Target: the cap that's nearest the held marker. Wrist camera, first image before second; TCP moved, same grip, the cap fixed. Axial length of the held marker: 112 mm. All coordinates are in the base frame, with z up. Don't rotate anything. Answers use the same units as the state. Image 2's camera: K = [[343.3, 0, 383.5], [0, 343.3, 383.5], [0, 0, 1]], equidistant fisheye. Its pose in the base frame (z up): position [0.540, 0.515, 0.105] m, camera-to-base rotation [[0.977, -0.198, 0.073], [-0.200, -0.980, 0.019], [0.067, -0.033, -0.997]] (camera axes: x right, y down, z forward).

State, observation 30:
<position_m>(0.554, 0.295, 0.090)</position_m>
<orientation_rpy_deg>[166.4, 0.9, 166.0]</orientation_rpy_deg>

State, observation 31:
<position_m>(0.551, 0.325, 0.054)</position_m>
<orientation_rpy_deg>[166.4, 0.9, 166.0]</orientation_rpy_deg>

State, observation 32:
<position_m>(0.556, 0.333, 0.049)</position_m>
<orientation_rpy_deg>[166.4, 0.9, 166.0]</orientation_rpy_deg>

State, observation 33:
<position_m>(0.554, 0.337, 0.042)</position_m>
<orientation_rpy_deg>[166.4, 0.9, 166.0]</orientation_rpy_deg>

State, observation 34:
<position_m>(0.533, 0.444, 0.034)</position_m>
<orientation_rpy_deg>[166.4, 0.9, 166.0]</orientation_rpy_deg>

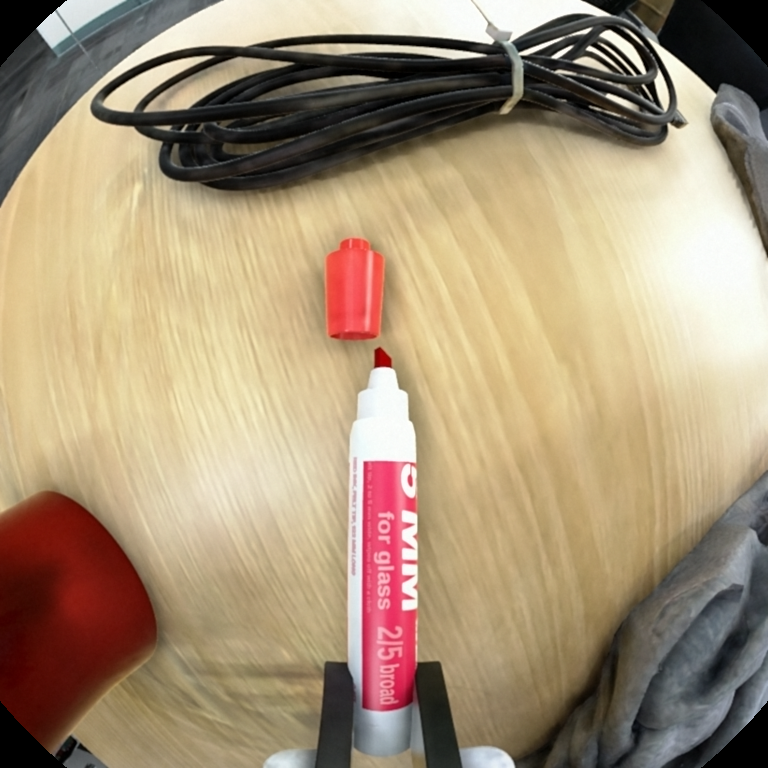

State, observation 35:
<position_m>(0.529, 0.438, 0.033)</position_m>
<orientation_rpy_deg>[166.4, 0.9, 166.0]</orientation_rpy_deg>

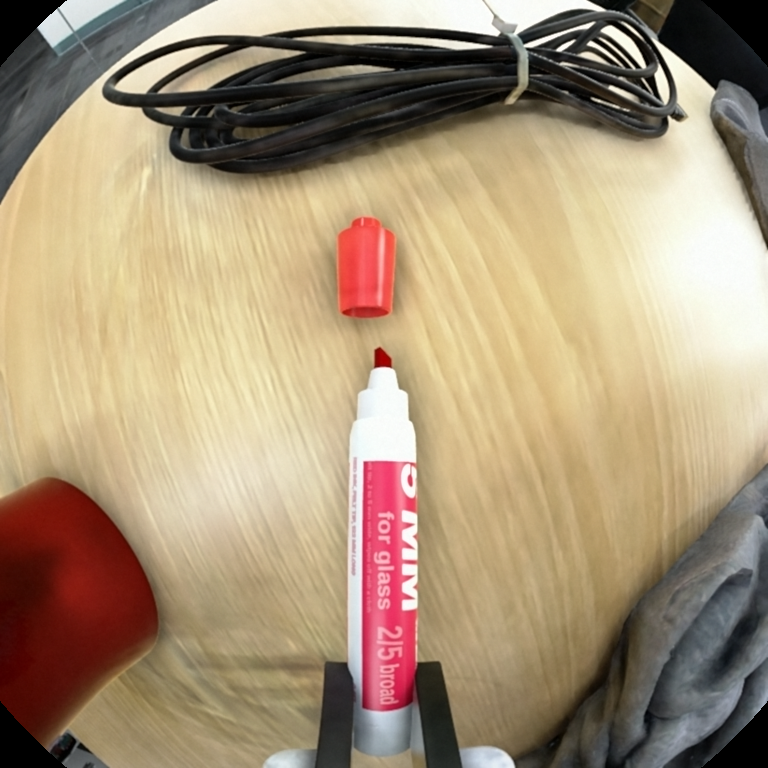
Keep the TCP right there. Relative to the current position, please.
(0.000, 0.000, 0.000)
